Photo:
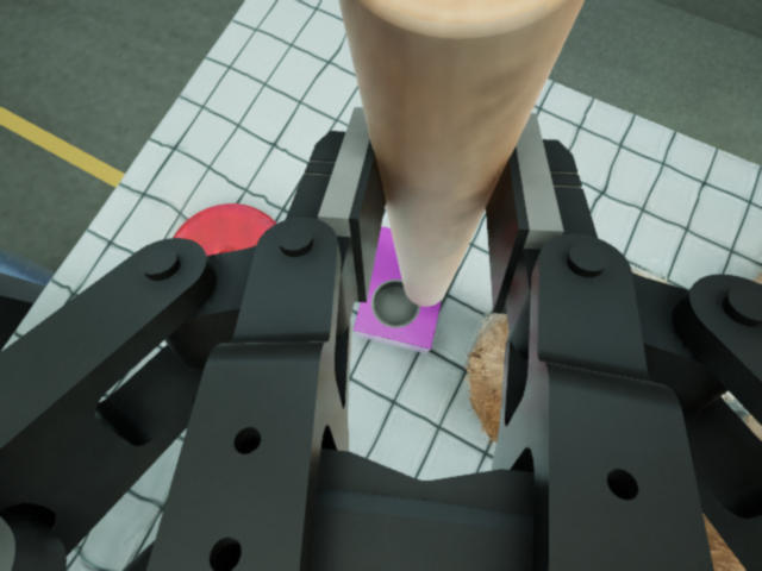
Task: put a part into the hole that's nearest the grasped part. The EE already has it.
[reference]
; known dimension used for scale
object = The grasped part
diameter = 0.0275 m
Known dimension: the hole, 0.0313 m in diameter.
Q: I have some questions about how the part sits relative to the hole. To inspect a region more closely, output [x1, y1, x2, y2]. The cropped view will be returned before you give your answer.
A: [290, 180, 480, 370]
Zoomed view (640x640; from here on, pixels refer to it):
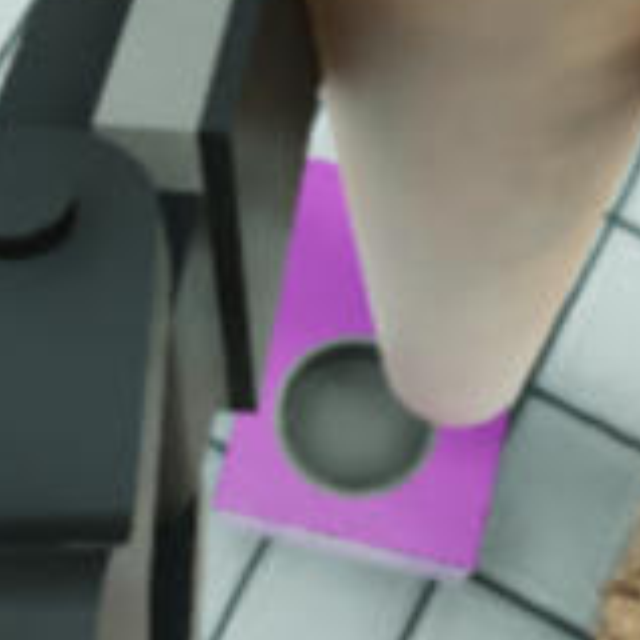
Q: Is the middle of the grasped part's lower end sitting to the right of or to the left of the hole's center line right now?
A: right
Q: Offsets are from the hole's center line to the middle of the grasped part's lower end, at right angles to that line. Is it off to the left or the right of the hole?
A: right
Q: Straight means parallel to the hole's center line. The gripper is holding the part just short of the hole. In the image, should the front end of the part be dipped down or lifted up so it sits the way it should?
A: down
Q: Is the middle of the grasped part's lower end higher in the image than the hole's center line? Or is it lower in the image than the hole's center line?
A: higher
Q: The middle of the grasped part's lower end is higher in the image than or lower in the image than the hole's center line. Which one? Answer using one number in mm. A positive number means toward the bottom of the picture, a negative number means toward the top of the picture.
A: -6.9
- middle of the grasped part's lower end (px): [456, 355]
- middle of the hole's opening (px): [356, 415]
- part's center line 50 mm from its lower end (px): [461, 306]
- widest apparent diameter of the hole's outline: 153 px
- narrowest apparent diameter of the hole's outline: 148 px
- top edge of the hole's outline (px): [355, 342]
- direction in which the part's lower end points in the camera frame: [0.09, 0.15, 0.98]
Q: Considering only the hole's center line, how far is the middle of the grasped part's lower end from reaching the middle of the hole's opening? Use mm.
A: Can't tell exactly when looking along the axis: roughly 7 to 37 mm. A look from the side would help.
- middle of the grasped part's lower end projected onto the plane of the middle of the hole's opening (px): [444, 383]
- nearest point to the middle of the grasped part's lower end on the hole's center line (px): [360, 390]
